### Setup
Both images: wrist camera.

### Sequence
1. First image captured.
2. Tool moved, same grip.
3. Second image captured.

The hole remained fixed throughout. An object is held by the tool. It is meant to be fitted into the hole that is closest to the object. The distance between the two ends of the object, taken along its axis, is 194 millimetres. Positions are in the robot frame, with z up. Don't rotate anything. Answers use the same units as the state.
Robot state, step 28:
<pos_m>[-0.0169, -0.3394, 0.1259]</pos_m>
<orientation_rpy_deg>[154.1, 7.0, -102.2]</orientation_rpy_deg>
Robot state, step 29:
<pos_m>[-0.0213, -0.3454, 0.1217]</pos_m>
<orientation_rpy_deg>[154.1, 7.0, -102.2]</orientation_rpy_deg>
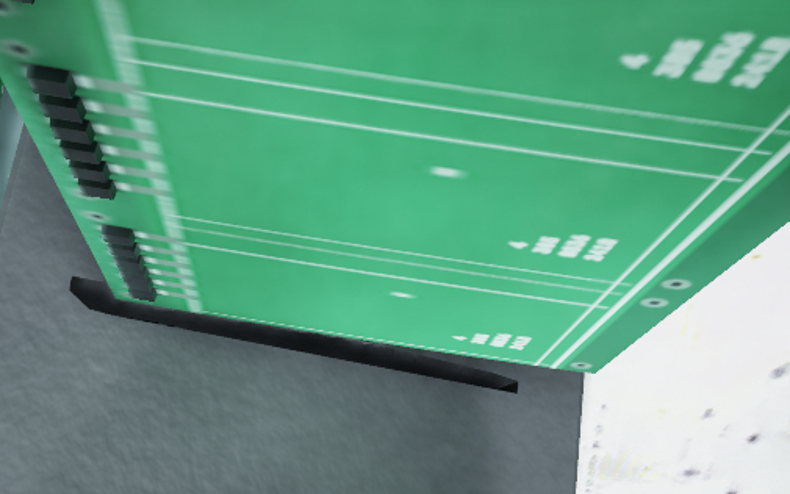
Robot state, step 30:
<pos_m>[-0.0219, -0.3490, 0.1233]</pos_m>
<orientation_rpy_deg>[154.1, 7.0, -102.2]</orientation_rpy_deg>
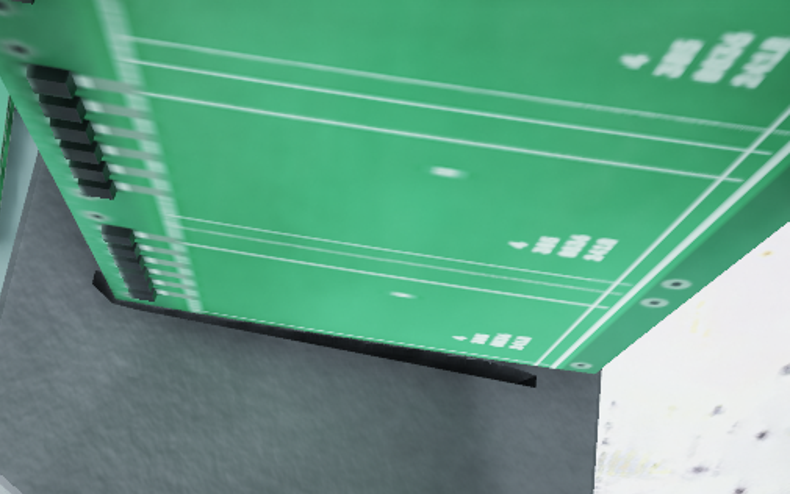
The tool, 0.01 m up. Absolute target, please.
[-0.0219, -0.3490, 0.1333]

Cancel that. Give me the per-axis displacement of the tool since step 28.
[-0.0050, -0.0096, -0.0026]

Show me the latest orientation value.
[154.1, 7.0, -102.2]
